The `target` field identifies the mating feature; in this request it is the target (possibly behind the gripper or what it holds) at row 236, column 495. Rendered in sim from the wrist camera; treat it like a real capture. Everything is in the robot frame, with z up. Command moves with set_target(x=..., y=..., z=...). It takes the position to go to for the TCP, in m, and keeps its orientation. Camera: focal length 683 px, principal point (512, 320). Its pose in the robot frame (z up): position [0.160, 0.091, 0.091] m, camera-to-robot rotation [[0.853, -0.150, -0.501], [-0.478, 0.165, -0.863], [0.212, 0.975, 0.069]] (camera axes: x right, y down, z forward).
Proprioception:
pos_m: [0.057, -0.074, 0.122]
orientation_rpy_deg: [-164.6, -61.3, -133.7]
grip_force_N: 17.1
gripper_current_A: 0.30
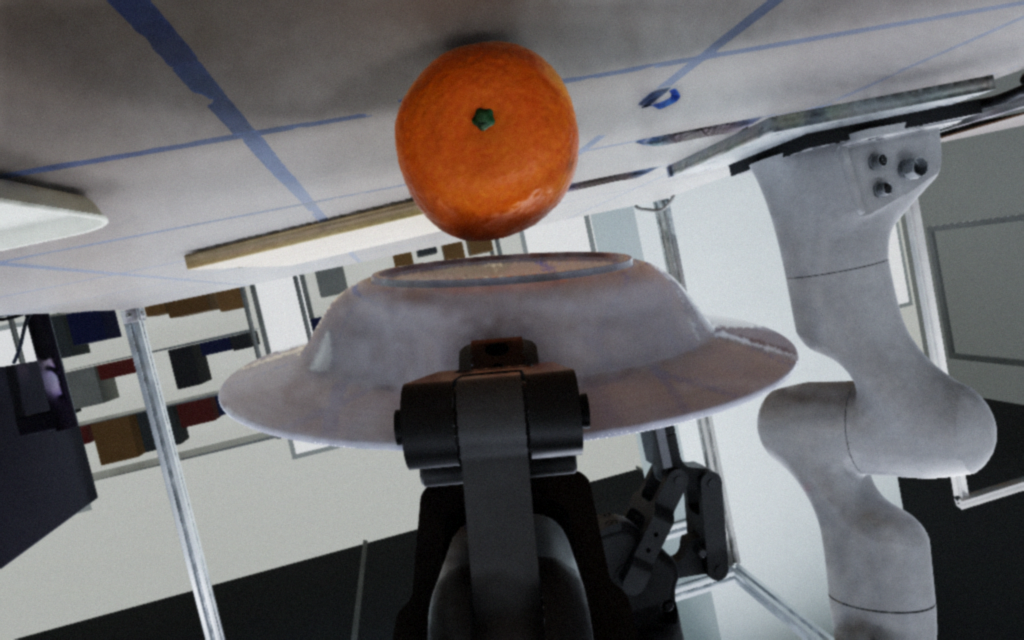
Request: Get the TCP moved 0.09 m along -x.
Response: set_target(x=-0.033, y=-0.074, z=0.122)
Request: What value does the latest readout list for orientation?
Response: [-164.6, -61.3, -133.7]
